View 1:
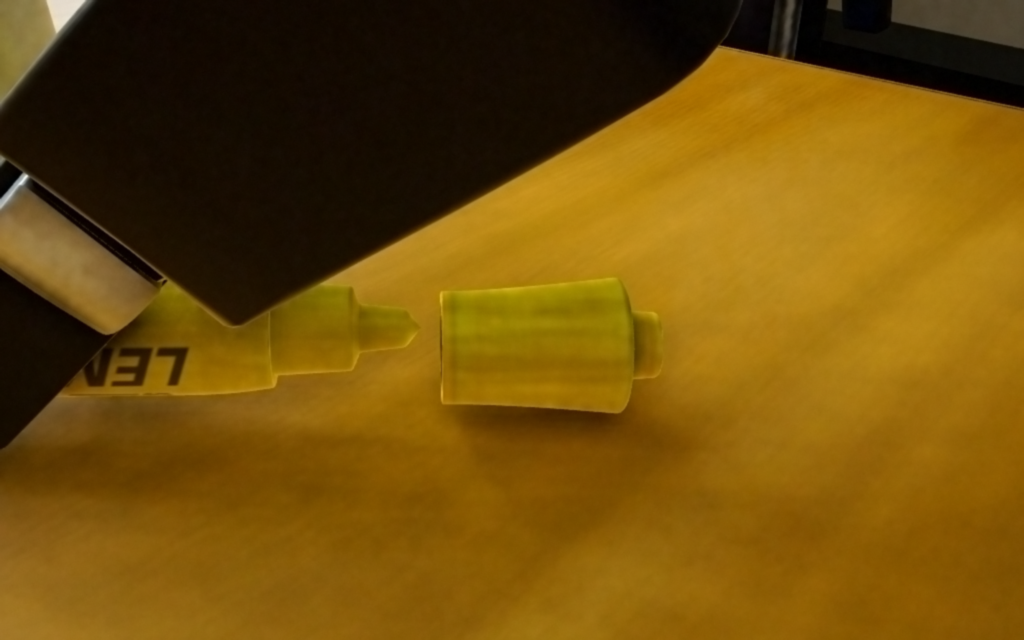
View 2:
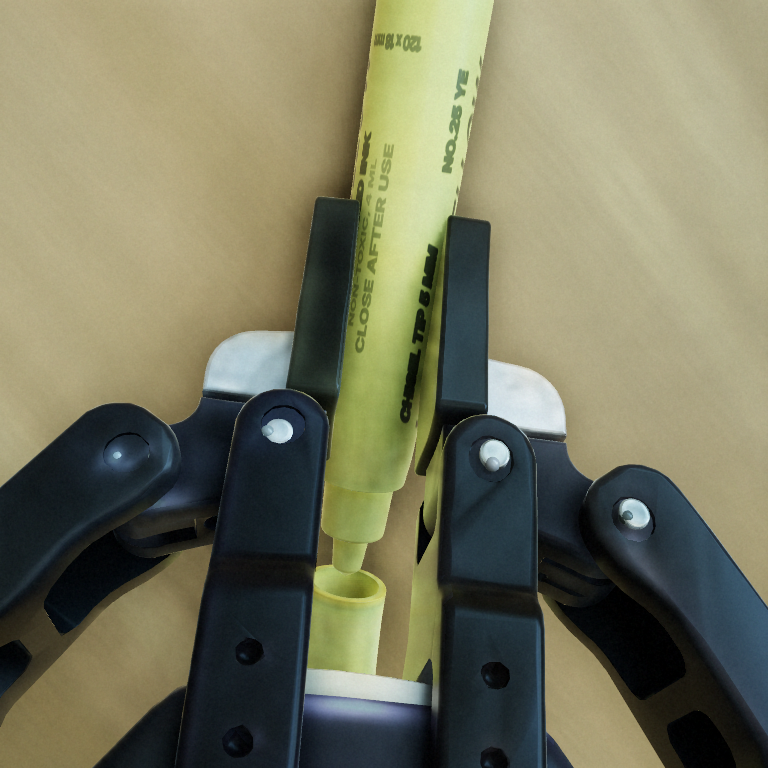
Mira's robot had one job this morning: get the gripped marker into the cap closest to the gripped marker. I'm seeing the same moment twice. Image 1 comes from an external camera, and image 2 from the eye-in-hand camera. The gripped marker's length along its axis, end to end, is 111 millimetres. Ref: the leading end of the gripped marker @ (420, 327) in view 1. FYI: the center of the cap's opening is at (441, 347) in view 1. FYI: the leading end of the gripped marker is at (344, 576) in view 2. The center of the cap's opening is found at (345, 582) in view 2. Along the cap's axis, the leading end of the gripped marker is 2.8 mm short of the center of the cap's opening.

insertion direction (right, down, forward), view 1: [1.00, -0.01, 0.09]
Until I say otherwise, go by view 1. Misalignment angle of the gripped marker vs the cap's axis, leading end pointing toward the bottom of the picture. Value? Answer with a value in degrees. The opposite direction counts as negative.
0
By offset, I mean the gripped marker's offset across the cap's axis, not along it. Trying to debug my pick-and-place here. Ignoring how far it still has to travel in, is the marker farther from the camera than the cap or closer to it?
Closer
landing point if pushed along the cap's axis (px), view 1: (441, 327)
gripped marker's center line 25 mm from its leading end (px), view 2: (365, 445)
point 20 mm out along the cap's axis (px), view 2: (364, 480)
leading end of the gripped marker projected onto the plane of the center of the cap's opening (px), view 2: (342, 590)
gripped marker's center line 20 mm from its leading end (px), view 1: (267, 328)
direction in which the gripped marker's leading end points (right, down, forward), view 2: [-0.15, 0.96, 0.23]
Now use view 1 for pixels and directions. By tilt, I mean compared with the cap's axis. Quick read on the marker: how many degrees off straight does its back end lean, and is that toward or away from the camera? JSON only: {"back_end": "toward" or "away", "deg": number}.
{"back_end": "toward", "deg": 2}
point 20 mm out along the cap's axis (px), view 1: (291, 349)
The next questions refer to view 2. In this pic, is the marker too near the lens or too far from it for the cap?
Too near
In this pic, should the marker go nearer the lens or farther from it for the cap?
Farther
